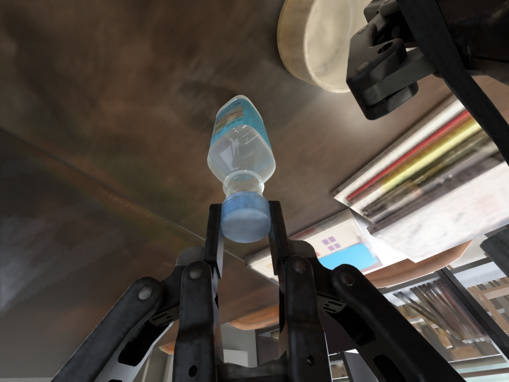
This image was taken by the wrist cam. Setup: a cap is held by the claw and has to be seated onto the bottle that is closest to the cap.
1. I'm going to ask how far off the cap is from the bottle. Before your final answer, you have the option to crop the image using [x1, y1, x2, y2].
[210, 140, 310, 240]
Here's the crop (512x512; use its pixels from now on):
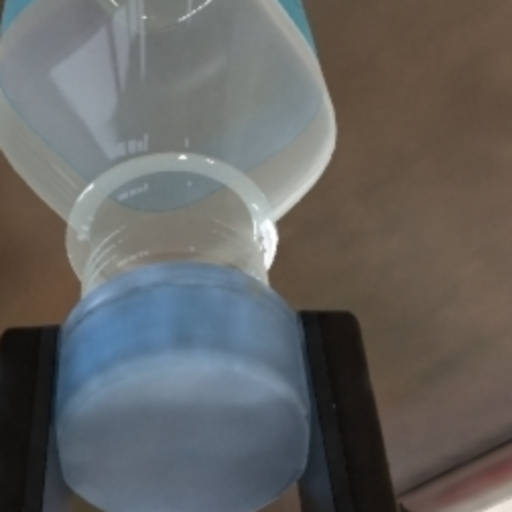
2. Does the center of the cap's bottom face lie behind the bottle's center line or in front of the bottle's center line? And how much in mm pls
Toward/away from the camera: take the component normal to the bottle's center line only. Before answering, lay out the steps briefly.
Leading end at x=181, y=354, bottle at x=177, y=317
Gap along the axis ≈ 12.7 mm
Pushed straight on, it lands at x=177, y=285
Its miss has a component of 31.4 px toward the viewer
Scale that way ≈ 5.24 px/mm
Offset = 31.4 / 5.24 = 6.0 mm
Answer: in front, 6.0 mm
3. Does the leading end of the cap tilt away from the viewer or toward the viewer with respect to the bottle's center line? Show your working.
If it were straight, the cap would be seen about 47° from end-on
It's seen about 45° from end-on
Its back end leans 47 - 45 = 2° toward the viewer, so its leading end points away from the viewer
Answer: away
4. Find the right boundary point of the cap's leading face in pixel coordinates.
x=304, y=348
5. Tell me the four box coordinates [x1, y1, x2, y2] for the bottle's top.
[81, 244, 272, 380]
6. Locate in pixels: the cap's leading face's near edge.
x=176, y=258
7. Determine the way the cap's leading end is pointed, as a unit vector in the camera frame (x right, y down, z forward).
[-0.06, -0.63, 0.78]
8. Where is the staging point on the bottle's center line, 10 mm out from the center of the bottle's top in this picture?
x=180, y=370
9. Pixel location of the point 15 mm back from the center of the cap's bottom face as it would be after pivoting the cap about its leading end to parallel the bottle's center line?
x=187, y=451
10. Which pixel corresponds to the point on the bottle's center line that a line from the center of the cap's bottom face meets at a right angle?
x=180, y=386
